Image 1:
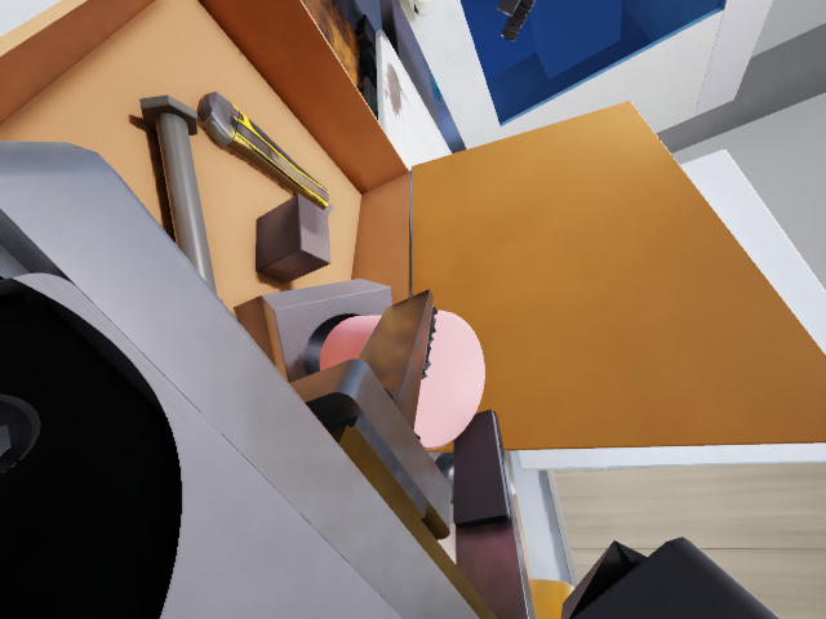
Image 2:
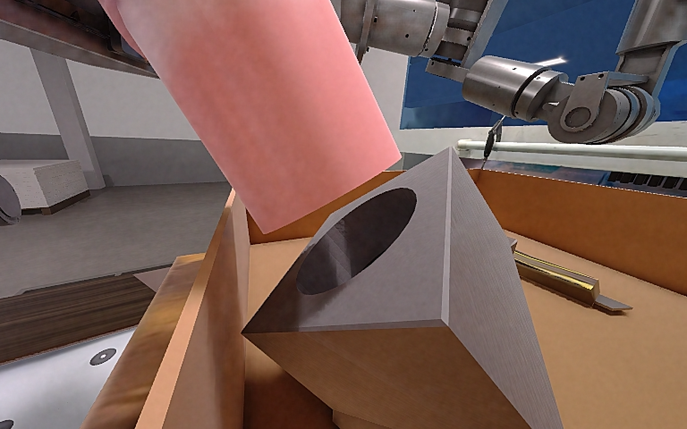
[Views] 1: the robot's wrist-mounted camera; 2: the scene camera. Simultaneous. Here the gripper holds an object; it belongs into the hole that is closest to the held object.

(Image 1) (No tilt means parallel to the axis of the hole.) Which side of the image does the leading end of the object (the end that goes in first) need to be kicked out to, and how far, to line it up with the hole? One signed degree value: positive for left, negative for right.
-4°

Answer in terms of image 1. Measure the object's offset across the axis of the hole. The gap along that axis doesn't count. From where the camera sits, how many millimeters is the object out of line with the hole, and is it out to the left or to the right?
3.7 mm, to the right

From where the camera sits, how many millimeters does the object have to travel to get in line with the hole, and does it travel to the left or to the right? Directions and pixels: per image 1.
3.7 mm, to the left

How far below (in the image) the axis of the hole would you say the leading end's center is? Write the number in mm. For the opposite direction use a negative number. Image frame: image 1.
-1.8

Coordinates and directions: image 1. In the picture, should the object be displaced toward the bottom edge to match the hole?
Yes

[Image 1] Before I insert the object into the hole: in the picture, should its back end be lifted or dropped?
Dropped

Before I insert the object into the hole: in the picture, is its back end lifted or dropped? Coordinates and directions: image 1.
Lifted
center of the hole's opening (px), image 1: (346,354)
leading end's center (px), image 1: (361,358)
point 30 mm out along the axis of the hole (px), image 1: (365,370)
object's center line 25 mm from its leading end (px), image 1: (382,364)
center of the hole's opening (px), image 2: (351,234)
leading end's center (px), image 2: (331,194)
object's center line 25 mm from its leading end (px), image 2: (294,127)
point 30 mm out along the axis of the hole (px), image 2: (297,170)
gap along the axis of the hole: 16.4 mm
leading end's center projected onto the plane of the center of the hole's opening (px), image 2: (360,228)
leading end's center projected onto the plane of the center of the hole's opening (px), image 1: (351,350)
